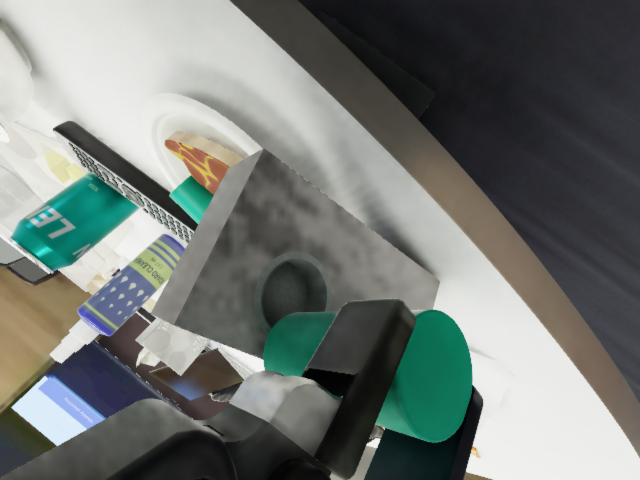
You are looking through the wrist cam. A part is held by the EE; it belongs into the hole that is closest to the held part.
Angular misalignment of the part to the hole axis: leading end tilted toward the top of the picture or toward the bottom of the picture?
Down
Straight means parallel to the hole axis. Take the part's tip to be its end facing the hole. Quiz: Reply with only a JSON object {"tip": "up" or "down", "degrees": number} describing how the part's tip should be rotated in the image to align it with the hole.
{"tip": "up", "degrees": 6}
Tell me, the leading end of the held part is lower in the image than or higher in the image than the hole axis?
Lower
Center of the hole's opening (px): [296, 297]
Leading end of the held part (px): [298, 353]
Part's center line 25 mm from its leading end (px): [342, 359]
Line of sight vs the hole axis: 33°
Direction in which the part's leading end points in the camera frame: [-0.60, 0.17, 0.78]
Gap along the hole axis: 10 mm
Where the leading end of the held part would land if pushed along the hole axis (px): [284, 348]
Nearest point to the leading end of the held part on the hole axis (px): [310, 299]
